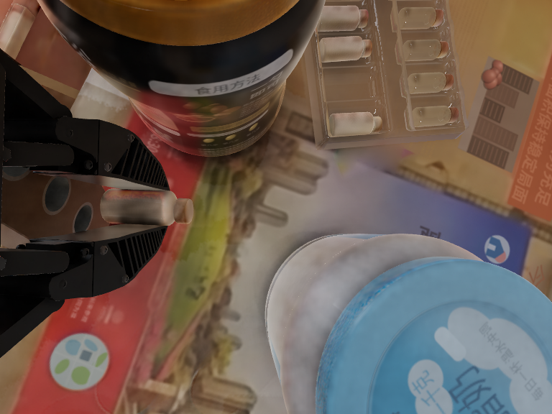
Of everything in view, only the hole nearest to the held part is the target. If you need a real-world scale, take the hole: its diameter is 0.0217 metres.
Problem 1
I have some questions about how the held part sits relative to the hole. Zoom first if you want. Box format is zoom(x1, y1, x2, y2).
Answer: zoom(0, 90, 240, 330)
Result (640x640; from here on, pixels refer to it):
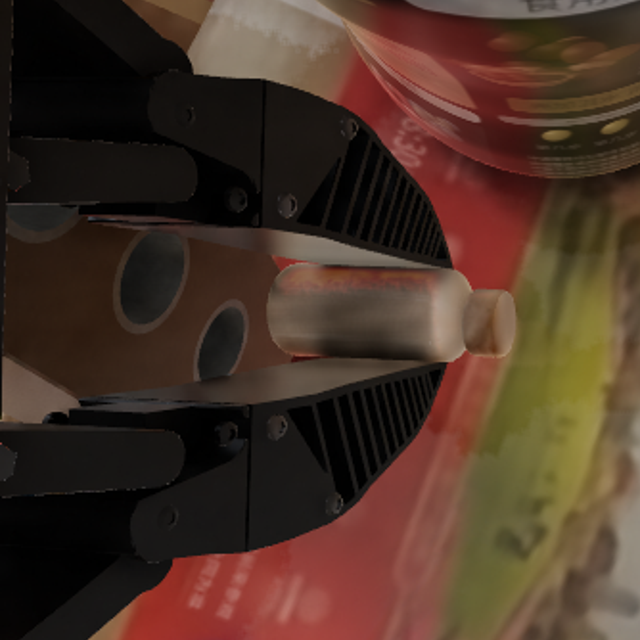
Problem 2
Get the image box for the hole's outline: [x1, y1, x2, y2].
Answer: [120, 228, 184, 324]
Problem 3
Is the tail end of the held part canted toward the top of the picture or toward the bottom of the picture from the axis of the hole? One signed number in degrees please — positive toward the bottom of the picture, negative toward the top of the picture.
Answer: -10
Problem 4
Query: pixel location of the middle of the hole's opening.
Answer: [153, 276]
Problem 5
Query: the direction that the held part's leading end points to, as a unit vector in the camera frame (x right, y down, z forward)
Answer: [-1.00, -0.04, 0.07]
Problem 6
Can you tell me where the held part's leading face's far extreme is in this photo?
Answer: [318, 313]
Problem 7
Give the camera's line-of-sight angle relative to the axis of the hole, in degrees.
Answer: 61
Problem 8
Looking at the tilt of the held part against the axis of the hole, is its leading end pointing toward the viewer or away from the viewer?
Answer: Away
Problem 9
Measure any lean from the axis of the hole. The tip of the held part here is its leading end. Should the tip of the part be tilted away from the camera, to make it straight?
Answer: No
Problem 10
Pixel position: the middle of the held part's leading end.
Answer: [292, 309]
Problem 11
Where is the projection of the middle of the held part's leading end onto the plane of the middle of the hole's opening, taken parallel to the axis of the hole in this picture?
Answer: [154, 277]
